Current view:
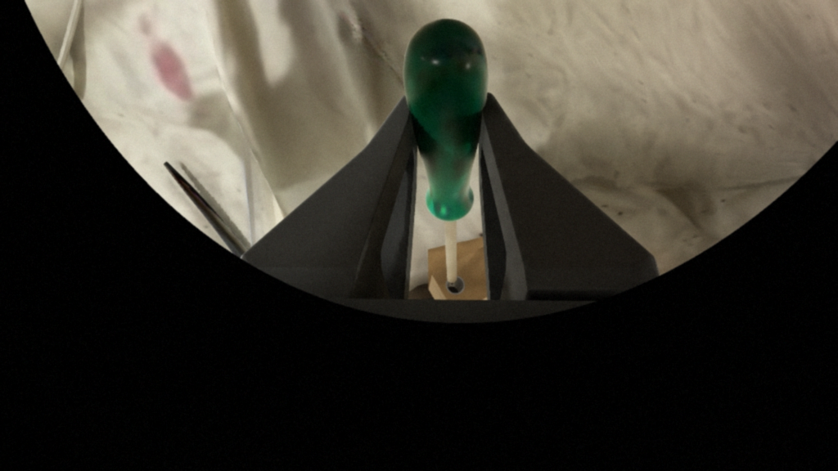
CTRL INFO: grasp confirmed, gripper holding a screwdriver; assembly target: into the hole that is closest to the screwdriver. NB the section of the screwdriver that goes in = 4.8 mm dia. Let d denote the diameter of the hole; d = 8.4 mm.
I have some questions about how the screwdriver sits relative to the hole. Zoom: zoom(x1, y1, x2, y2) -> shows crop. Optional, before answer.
zoom(400, 240, 500, 340)
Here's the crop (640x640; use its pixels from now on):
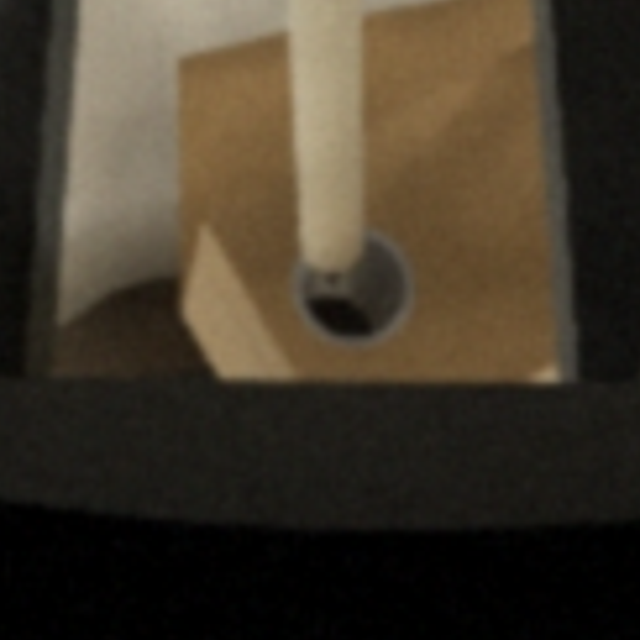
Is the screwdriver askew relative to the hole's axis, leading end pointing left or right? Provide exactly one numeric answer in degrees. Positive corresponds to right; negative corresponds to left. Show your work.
Leading end at (333, 277)
30 mm back along its center line: (329, 118)
If it were straight, that would be at (375, 181)
The difference has a component of 43.3 px left
At about 14.19 px/mm, that's 43.3 / 14.19 = 3.1 mm
Its tail end leans asin(3.1 / 30) = 6° that way, so its leading end points right
=> 6
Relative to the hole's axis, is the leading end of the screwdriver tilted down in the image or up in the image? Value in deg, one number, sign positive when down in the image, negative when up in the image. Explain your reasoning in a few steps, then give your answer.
Leading end at (333, 277)
30 mm back along its center line: (329, 118)
If it were straight, that would be at (375, 181)
The difference has a component of 64.2 px up in the image
At about 13.75 px/mm, that's 64.2 / 13.75 = 4.7 mm
Its tail end leans asin(4.7 / 30) = 9° that way, so its leading end points down in the image
=> 9
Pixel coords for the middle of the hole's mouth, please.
(353, 286)
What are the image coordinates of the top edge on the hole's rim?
(352, 234)
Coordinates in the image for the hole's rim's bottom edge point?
(354, 338)
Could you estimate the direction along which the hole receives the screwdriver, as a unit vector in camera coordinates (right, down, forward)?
[-0.03, 0.32, 0.95]
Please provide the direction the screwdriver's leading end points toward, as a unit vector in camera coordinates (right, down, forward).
[0.07, 0.47, 0.88]
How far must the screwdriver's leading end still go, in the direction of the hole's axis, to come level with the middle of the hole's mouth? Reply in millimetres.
Unclear from nearly end-on: about 0 to 9 mm. A look from the side would settle it.
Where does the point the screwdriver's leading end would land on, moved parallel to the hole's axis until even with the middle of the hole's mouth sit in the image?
(330, 282)
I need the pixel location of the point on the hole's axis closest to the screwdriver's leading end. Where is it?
(356, 280)
